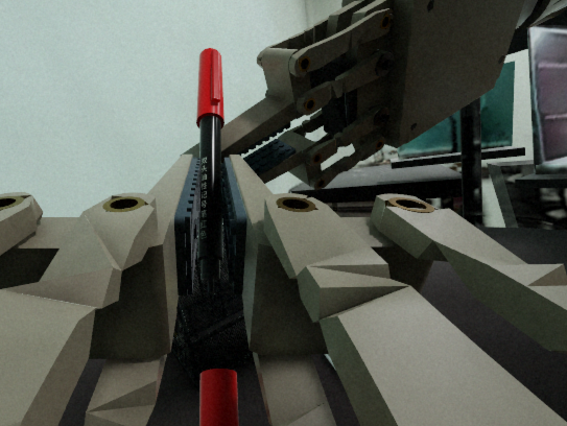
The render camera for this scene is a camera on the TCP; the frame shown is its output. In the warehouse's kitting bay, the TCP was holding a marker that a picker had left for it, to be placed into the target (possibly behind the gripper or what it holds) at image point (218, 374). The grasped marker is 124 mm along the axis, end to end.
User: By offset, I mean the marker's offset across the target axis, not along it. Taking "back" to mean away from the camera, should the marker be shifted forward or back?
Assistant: forward
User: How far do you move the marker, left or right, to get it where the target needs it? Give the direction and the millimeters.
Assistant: 2.2 mm right
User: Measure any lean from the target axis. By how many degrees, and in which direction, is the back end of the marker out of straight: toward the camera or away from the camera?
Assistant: 22°, toward the camera
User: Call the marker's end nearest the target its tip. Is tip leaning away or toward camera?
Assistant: away
